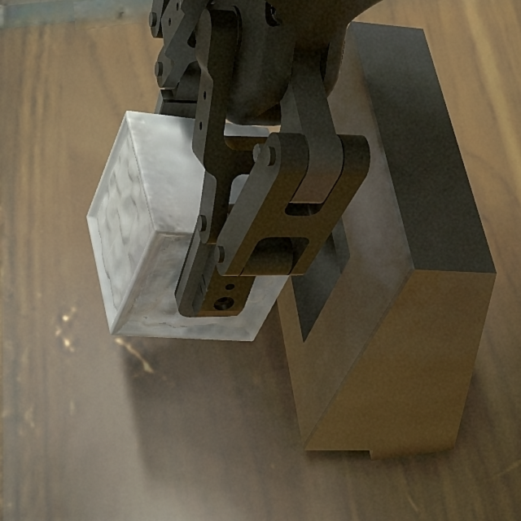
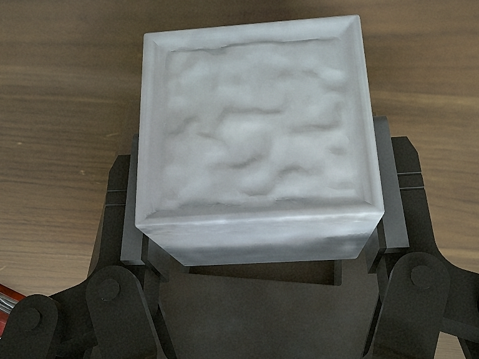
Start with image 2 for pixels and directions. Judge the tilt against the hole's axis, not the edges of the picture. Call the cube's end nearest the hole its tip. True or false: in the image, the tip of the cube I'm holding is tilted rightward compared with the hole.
True
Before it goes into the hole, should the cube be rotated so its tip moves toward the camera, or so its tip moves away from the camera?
It should be rotated so its tip moves toward the camera.
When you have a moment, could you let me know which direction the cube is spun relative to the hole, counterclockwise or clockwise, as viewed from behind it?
Counterclockwise
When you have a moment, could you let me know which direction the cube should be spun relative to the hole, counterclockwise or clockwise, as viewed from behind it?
Clockwise
